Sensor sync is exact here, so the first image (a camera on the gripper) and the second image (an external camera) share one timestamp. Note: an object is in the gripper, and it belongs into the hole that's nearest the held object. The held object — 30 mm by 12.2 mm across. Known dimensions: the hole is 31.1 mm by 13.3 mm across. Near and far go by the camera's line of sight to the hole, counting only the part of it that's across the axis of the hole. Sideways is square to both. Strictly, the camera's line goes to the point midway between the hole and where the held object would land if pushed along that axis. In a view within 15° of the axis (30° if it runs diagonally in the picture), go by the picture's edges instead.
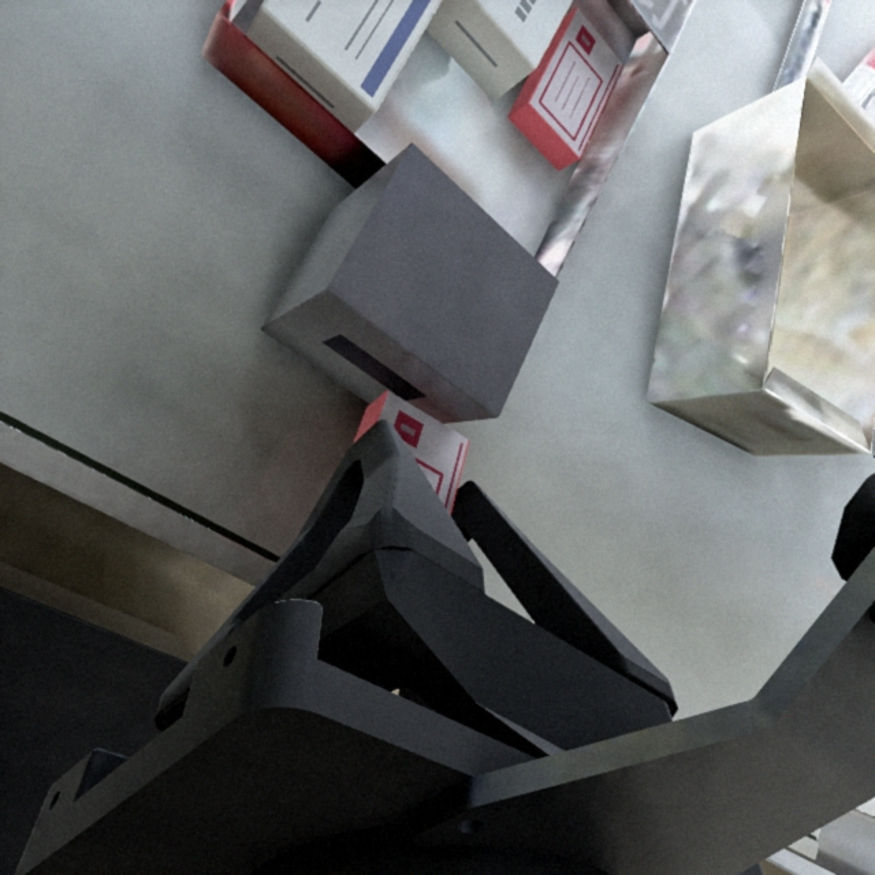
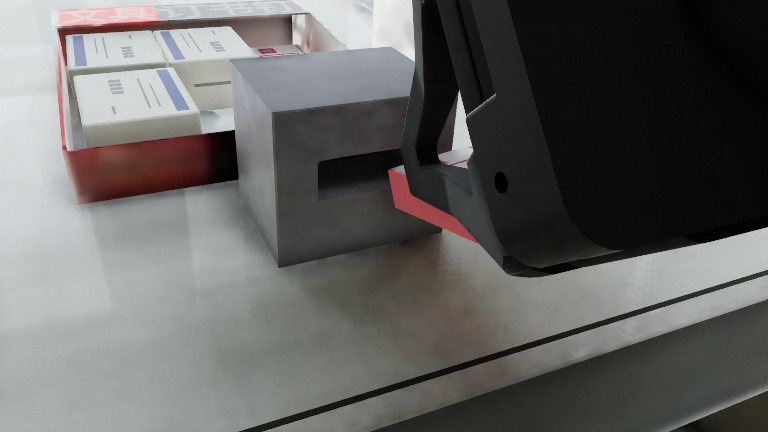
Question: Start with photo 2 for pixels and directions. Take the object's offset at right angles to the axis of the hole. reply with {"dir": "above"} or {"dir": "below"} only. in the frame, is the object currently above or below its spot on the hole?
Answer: {"dir": "above"}

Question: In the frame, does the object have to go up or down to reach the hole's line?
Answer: It has to go down in the frame.

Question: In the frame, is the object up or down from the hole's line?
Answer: It's up from the line in the frame.

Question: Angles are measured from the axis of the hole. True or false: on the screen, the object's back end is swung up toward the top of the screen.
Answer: True

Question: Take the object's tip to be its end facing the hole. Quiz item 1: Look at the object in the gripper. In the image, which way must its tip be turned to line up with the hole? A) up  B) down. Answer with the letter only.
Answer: A

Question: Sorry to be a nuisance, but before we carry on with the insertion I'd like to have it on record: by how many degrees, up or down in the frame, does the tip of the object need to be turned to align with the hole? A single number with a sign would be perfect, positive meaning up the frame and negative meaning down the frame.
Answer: +12°

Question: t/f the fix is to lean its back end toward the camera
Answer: false

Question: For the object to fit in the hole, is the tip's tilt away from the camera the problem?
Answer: Yes

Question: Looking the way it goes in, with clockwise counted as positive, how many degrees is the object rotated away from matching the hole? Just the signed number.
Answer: -7

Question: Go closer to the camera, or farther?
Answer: Closer.

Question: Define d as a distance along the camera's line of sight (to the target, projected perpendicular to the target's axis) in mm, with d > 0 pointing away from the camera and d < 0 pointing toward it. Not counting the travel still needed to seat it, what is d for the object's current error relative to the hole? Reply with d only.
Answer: 15.3
